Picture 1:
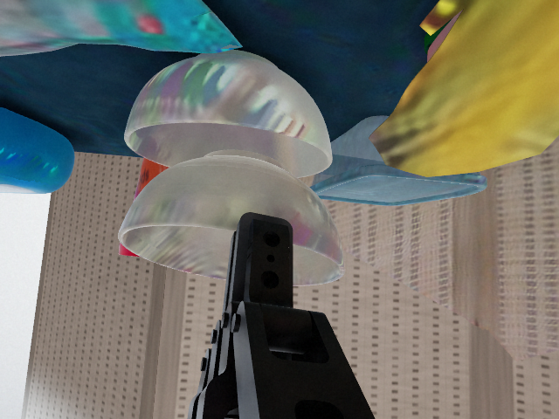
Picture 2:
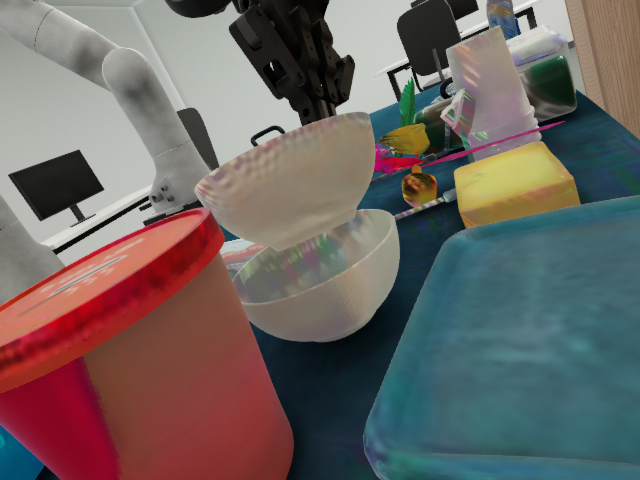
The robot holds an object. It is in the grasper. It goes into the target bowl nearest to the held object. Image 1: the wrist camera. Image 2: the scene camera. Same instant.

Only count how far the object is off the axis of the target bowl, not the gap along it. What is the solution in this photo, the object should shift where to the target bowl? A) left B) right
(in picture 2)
A

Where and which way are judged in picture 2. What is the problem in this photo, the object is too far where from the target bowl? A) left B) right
B

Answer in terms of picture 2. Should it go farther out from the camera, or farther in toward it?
Farther out from the camera, 4.1 mm.

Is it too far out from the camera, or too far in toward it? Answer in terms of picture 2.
Too far in toward the camera, 4.1 mm.

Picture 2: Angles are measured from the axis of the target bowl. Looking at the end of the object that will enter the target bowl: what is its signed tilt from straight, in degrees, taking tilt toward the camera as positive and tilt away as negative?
16.1°
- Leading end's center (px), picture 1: [248, 173]
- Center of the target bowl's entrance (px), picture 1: [232, 157]
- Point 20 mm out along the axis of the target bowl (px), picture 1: [229, 189]
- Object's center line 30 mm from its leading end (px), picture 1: [239, 218]
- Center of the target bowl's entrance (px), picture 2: [308, 251]
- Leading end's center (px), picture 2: [316, 235]
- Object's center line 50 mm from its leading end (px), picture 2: [284, 165]
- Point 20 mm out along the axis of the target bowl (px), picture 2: [295, 226]
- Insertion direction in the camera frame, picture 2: [0.41, 0.86, 0.31]
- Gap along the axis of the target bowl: 9.4 mm
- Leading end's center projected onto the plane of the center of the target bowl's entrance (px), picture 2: [322, 247]
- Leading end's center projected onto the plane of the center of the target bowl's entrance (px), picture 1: [249, 158]
